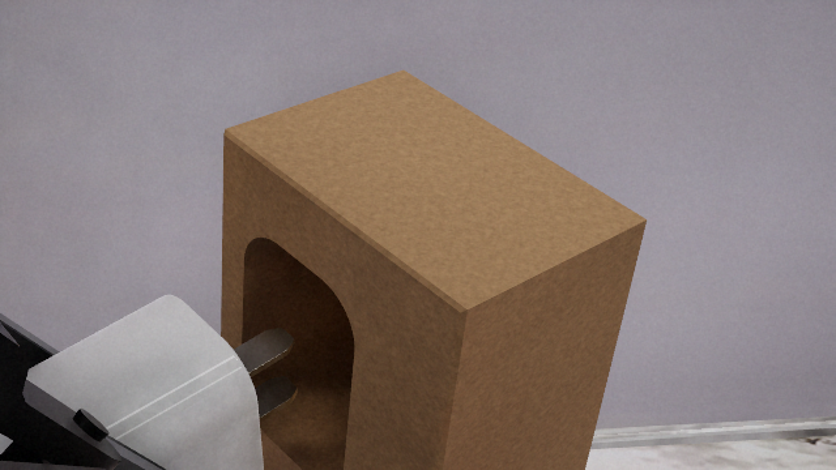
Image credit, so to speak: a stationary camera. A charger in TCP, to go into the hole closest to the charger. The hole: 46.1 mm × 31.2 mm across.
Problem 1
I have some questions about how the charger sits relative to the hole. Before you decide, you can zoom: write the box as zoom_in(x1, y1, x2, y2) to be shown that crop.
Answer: zoom_in(0, 0, 470, 470)
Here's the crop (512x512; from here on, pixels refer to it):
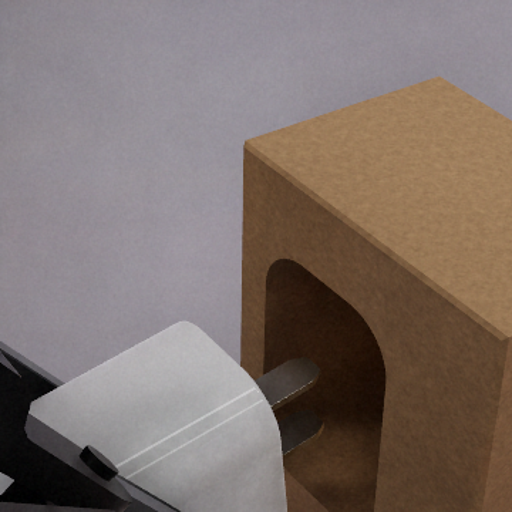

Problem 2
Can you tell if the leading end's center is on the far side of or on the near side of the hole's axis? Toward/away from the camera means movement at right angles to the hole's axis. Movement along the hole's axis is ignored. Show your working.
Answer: Leading end at (316, 392), hole at (319, 397)
Gap along the axis ≈ 1.2 mm
Pushed straight in, it lands at (322, 389)
Its miss has a component of 5.6 px to the near side
Scale that way ≈ 2.96 px/mm
Offset = 5.6 / 2.96 = 1.9 mm
Final answer: near side

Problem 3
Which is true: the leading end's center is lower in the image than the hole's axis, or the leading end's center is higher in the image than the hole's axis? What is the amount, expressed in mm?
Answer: higher, 1.0 mm

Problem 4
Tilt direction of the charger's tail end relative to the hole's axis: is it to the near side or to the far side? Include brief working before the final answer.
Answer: If it were straight, the charger would be seen about 61° from end-on
It's seen about 67° from end-on
Its tail end leans 67 - 61 = 6° to the far side, so its leading end points to the near side
Final answer: far side

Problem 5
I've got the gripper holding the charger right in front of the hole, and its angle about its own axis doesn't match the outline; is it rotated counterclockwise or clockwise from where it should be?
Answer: It's rotated 2° clockwise from where it should be.

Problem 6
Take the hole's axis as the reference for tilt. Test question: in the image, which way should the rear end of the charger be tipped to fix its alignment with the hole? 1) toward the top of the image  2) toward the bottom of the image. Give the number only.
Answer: 1

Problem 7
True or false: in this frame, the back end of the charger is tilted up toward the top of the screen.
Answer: False
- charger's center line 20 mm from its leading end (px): (214, 454)
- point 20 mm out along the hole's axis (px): (217, 446)
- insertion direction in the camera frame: [0.74, -0.32, 0.59]
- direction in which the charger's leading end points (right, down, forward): [0.74, -0.43, 0.51]
